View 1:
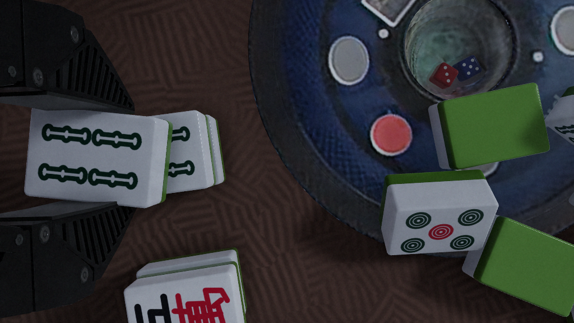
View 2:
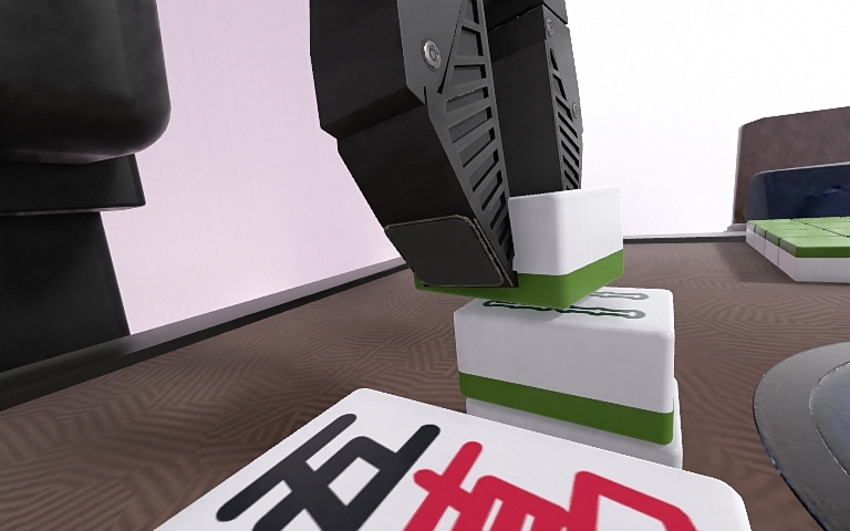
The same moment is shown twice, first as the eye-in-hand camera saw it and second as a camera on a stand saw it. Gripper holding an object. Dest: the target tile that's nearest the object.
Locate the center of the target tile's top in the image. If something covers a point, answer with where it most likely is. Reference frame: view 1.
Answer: (148, 156)
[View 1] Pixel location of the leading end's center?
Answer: (114, 156)
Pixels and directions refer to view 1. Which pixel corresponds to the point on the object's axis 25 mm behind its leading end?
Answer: (89, 156)
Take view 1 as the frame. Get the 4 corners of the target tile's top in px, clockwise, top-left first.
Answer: (88, 123), (198, 108), (209, 188), (99, 203)
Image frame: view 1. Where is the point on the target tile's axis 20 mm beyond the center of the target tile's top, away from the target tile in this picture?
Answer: (134, 155)
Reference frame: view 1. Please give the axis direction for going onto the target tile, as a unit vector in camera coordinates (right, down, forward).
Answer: [-0.01, 0.00, 1.00]
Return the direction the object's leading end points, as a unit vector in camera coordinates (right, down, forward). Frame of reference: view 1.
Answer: [0.01, -0.02, 1.00]
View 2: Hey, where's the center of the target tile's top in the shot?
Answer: (562, 299)
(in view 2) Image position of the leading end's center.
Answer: (513, 283)
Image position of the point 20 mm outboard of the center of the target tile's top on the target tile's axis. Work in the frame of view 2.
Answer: (559, 225)
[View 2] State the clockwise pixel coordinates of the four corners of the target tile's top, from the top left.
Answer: (449, 311), (500, 281), (673, 288), (675, 333)
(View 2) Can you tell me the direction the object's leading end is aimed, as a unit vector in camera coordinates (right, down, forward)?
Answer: [0.12, 0.98, 0.16]
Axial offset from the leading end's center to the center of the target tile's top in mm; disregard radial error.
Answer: 3 mm
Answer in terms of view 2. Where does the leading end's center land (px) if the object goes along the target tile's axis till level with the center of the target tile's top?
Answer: (513, 295)
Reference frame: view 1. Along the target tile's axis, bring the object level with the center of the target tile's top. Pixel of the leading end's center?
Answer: (116, 156)
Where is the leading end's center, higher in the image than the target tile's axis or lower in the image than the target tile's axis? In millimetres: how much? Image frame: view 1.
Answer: 0 mm
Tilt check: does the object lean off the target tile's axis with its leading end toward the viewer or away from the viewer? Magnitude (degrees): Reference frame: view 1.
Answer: Toward, 1°
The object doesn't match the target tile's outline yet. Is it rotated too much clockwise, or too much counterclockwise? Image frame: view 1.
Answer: It's rotated too much clockwise.
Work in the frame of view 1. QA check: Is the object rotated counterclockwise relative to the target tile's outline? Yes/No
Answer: No
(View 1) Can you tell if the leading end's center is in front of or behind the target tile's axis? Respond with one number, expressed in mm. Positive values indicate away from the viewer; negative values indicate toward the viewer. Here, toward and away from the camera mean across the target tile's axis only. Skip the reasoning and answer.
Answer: 14
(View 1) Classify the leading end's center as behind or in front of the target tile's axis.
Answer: Behind
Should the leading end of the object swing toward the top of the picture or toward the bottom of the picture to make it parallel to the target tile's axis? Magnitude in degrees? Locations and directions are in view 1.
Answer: Down, 1°
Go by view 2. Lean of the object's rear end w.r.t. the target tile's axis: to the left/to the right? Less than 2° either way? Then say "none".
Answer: none
